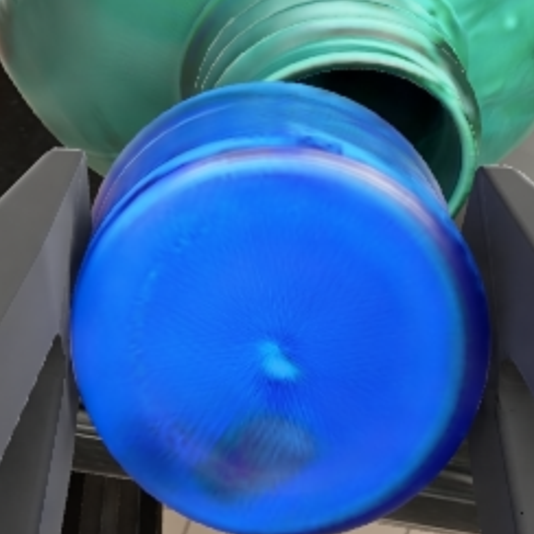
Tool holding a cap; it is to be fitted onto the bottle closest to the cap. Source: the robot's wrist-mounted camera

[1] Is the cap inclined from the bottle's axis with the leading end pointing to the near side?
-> no
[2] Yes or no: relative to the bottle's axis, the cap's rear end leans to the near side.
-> yes
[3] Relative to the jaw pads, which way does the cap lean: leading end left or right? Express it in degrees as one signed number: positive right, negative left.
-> 0
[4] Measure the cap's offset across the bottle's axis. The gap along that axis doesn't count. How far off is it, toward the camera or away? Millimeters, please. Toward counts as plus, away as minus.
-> -2 mm
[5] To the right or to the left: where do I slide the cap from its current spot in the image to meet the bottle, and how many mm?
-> To the right, 9 mm
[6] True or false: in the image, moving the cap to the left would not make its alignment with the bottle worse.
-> False
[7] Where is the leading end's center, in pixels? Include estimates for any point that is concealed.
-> (267, 257)
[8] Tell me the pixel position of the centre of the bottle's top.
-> (346, 173)
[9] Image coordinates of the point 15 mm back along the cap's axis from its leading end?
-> (275, 321)
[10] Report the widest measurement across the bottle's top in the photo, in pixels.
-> 268
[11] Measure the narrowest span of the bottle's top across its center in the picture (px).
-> 215
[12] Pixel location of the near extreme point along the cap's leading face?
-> (232, 82)
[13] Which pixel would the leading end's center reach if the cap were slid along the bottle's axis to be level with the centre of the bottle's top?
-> (260, 200)
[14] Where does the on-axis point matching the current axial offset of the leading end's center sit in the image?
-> (360, 229)
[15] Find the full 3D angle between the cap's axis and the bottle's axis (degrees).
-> 21
